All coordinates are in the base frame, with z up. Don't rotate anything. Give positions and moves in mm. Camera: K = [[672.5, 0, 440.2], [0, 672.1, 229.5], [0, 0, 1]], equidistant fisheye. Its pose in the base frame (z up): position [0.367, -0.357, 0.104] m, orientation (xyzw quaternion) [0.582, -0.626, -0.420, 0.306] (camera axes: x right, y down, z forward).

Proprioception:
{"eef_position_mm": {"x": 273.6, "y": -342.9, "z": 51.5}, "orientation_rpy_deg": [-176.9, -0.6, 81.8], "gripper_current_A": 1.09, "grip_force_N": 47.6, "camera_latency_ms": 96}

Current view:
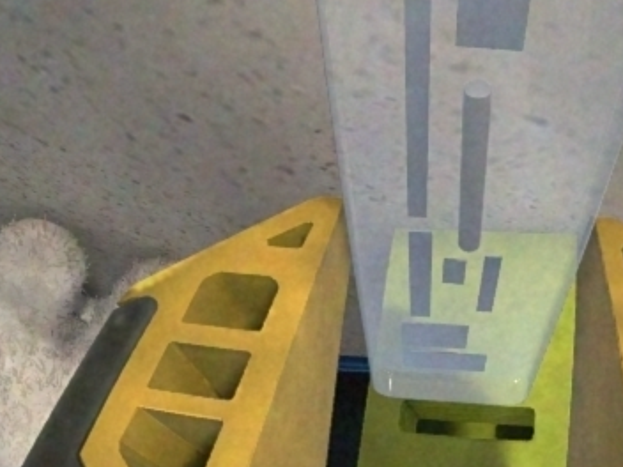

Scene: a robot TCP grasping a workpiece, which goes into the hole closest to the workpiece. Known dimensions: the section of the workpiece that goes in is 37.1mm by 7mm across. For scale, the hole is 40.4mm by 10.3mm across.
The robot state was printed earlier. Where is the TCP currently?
{"x": 273.6, "y": -342.9, "z": 51.5}
